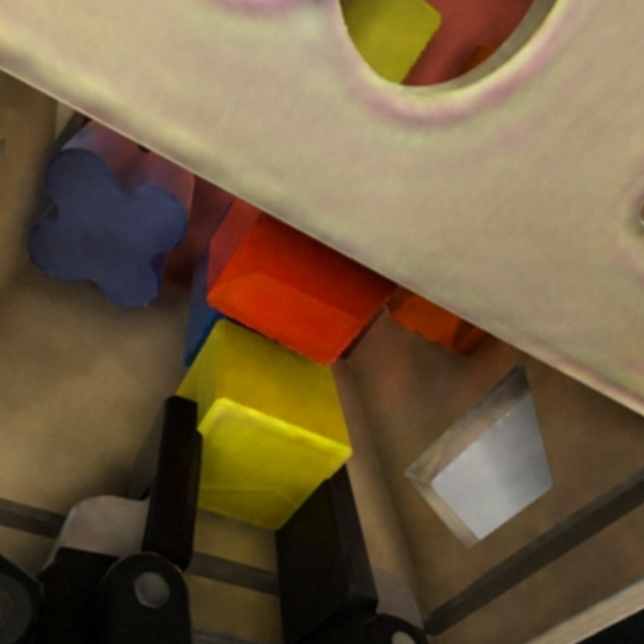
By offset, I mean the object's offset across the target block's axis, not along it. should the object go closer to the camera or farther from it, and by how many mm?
closer to the camera, 2.3 mm
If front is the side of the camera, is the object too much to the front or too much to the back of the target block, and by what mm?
Too much to the back, 2.3 mm.
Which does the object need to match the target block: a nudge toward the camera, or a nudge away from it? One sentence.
It needs a nudge toward the camera.
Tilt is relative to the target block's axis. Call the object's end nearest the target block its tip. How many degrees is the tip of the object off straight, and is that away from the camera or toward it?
2°, toward the camera
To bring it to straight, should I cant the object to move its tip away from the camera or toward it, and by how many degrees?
Tip away from the camera, 2°
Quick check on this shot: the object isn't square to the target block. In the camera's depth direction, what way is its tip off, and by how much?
Toward the camera, 2°
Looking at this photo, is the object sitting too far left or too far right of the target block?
It's sitting too far left.
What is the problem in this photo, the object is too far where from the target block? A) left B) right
A
